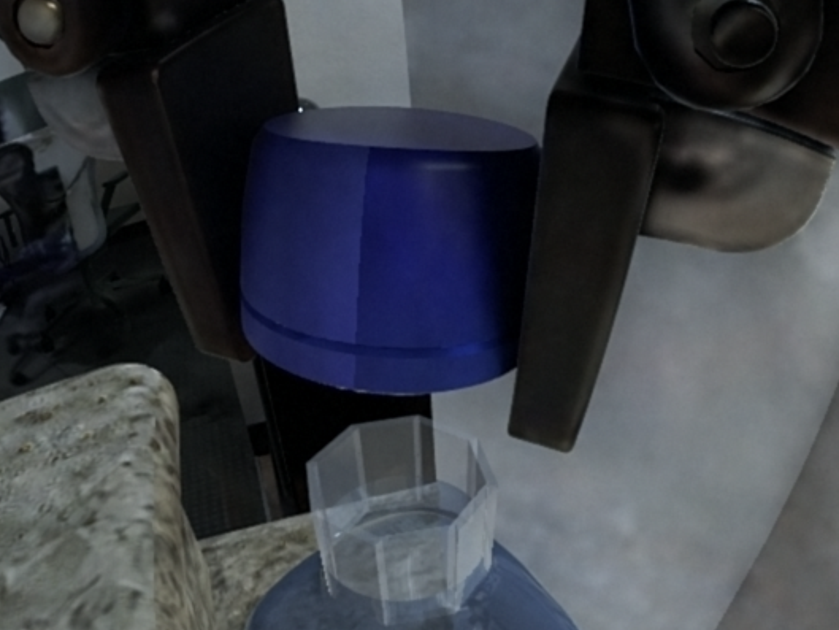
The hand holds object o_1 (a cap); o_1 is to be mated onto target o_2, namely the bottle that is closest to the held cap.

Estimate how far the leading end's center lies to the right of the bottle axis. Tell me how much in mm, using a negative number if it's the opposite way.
0
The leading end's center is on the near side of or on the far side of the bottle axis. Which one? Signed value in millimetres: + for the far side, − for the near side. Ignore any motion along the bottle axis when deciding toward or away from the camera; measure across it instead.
-1
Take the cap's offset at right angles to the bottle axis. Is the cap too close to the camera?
Yes.
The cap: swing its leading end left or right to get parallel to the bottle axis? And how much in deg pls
6.8° right
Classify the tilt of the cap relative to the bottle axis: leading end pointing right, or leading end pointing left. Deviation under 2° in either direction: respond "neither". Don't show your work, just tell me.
Left
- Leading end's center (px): (389, 319)
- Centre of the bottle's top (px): (398, 472)
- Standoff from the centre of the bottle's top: 23 mm
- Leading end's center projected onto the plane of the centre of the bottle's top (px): (401, 478)
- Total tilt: 6.8°
